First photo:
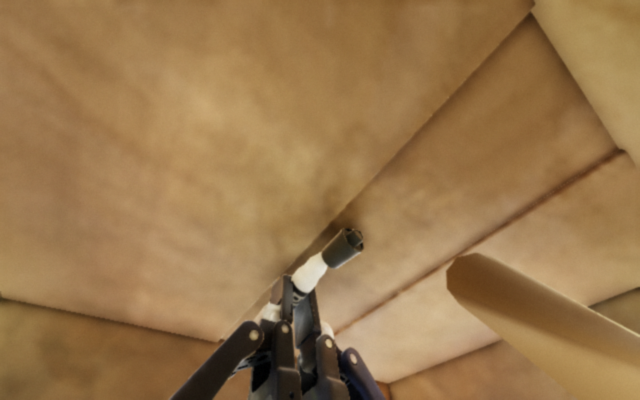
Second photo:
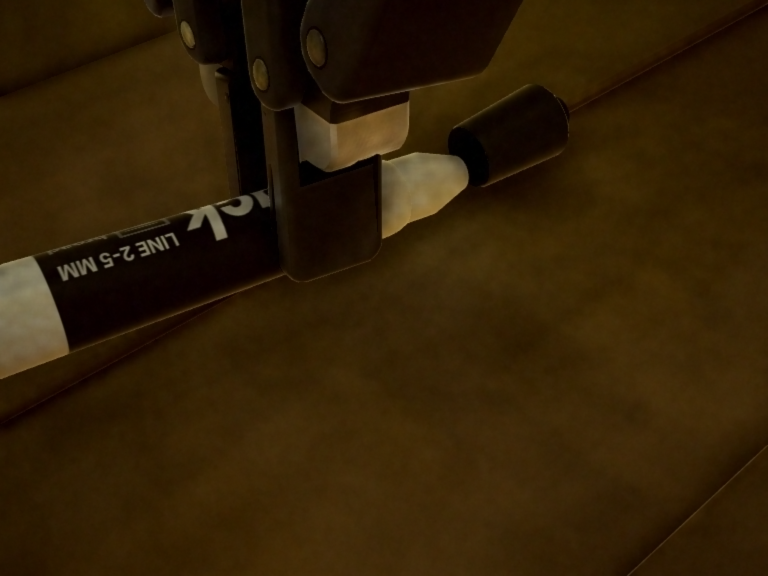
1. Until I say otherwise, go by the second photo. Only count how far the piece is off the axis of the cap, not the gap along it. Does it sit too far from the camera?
Yes.

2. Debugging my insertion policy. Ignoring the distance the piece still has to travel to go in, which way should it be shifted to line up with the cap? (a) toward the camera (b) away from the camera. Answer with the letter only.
a

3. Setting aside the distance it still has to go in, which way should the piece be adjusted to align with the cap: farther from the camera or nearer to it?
Nearer

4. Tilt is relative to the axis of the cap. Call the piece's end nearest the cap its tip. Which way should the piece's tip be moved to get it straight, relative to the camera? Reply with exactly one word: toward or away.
toward

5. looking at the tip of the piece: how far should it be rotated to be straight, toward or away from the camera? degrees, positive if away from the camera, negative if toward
-6.3°

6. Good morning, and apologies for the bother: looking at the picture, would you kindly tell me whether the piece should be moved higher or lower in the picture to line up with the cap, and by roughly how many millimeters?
Higher, by 2 mm

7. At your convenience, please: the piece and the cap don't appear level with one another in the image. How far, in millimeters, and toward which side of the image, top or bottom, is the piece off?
Toward the bottom, 2 mm

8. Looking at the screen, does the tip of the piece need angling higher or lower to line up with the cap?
Higher

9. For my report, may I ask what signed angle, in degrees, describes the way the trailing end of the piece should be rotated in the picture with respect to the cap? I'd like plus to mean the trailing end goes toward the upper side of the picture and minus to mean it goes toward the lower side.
-7.3°
